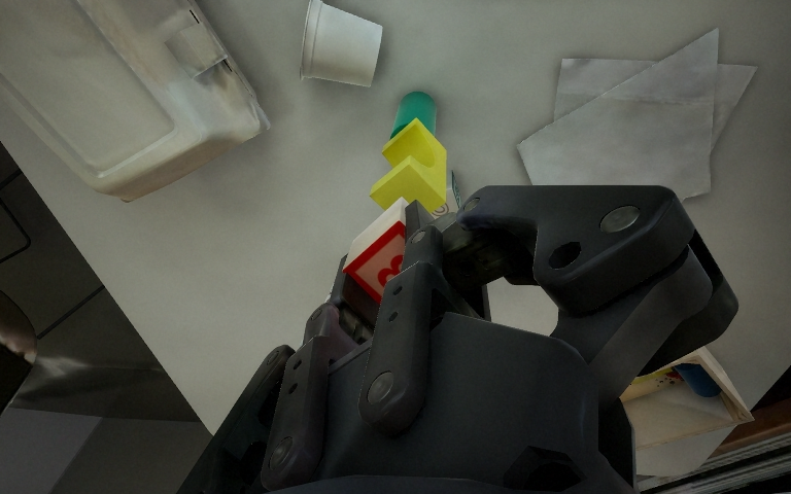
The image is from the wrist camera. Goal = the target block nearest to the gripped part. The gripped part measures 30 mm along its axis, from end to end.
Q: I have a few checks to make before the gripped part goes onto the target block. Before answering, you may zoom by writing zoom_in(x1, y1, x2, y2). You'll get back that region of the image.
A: zoom_in(290, 90, 550, 350)
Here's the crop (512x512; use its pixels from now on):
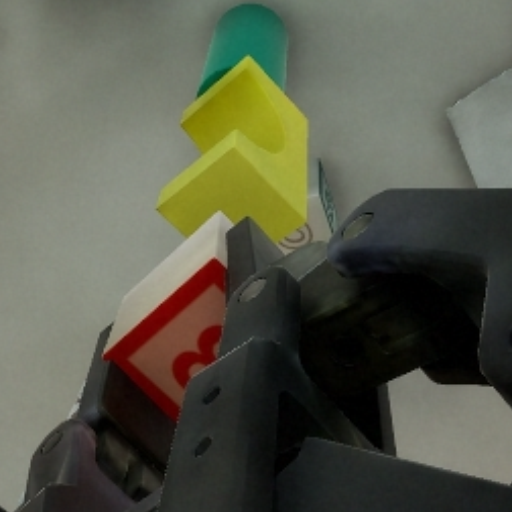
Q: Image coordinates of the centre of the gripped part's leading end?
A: [217, 300]
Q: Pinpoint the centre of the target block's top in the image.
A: [230, 215]
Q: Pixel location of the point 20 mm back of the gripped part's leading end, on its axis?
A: [213, 339]
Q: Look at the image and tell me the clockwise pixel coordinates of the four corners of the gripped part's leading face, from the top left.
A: [122, 297], [219, 208], [312, 303], [215, 384]
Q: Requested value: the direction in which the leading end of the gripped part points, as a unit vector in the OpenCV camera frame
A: [0.04, -0.40, 0.92]
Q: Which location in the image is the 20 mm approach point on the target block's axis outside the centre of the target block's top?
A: [224, 259]
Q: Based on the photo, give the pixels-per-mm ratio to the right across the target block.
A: 3.8
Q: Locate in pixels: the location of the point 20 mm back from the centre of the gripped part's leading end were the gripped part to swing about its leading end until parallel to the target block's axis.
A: [208, 360]
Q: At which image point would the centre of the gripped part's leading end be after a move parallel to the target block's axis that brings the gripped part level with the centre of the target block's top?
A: [230, 209]
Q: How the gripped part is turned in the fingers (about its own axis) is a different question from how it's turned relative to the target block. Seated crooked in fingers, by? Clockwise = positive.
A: -3°
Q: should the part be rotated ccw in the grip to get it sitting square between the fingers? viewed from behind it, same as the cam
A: no
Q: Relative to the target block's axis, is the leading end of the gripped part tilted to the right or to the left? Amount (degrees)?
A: left, 1°
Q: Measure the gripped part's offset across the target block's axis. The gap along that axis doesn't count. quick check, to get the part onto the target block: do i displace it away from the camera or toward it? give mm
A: away from the camera, 2 mm
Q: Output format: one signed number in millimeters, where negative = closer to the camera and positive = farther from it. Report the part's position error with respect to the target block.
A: -2
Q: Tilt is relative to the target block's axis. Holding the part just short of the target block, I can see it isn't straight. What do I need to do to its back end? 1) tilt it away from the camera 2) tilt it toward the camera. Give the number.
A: 1
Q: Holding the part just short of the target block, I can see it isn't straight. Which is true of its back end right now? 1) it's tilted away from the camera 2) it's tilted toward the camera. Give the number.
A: 2
